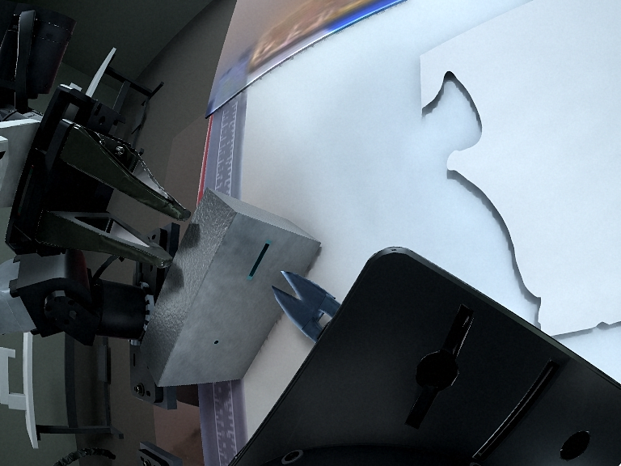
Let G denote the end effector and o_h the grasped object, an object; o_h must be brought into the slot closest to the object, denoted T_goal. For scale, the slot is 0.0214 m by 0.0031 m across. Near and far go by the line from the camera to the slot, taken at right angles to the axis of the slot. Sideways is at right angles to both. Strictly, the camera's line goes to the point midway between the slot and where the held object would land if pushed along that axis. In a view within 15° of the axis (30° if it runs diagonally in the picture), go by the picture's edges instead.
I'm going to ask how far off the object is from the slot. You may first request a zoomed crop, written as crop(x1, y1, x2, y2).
crop(230, 220, 370, 360)
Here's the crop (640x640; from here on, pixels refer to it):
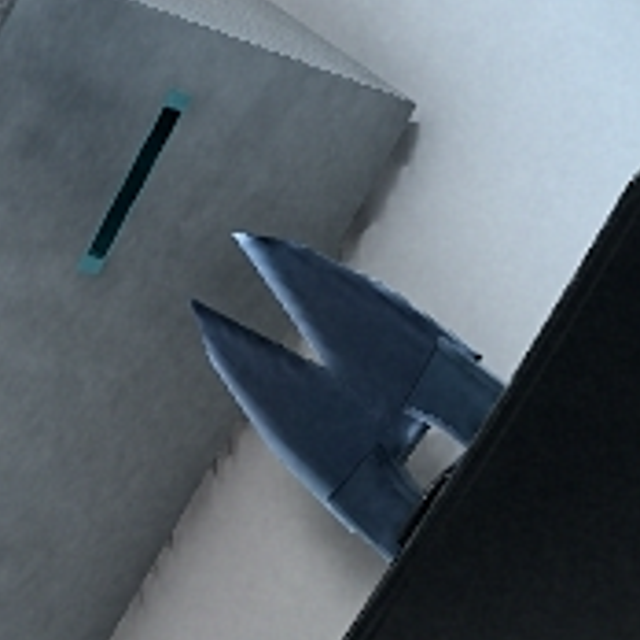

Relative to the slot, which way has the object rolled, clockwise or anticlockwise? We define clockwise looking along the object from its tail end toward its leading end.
Clockwise

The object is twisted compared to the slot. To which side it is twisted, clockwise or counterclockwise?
Clockwise

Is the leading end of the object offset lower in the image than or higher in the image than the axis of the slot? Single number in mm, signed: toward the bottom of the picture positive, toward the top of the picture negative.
0.5

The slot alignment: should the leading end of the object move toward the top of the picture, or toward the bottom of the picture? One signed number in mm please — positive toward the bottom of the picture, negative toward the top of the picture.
-0.5

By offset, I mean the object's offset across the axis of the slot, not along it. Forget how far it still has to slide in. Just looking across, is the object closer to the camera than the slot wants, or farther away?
farther away

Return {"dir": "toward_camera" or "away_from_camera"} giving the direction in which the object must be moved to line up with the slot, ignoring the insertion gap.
{"dir": "toward_camera"}

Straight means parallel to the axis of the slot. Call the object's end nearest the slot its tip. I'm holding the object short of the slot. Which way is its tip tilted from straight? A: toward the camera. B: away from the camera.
A
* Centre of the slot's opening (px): [133, 184]
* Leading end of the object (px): [214, 265]
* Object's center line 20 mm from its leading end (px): [319, 359]
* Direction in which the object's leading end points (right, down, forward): [-0.67, -0.45, 0.59]
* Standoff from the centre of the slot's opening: 10.2 mm
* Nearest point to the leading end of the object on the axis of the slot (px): [179, 228]
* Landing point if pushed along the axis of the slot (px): [168, 222]
